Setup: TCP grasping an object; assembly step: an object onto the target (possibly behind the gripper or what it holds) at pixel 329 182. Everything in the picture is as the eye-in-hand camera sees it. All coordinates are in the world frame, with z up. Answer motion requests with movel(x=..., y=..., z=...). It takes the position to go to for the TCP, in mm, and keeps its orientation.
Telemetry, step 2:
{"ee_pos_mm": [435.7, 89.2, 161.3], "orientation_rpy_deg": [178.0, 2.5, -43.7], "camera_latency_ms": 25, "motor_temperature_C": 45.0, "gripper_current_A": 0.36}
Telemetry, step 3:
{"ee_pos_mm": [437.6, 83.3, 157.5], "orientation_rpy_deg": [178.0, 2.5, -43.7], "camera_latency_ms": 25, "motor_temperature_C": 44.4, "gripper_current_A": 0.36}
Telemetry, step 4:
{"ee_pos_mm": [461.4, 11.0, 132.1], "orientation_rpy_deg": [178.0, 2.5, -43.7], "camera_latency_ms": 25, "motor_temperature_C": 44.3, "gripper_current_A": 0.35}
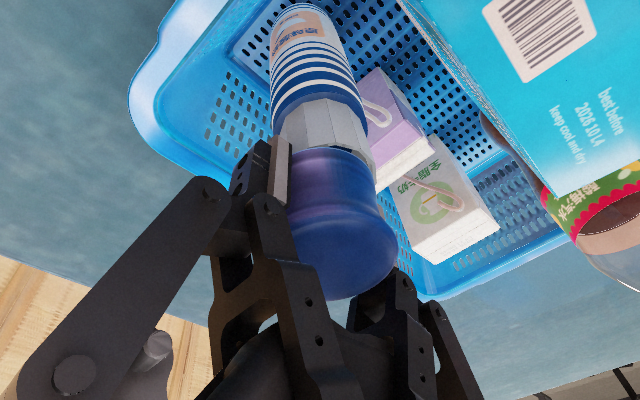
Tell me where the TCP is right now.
[461.4, 11.0, 132.1]
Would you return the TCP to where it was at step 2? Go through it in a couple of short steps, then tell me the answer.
Now at [461.4, 11.0, 132.1]
Move by [-25.7, 78.2, 29.2]
x: 461.4 - 25.7 = 435.7
y: 11.0 + 78.2 = 89.2
z: 132.1 + 29.2 = 161.3
So: movel(x=435.7, y=89.2, z=161.3)
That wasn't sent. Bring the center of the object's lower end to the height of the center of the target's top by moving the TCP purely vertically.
movel(x=461.4, y=11.0, z=130.0)
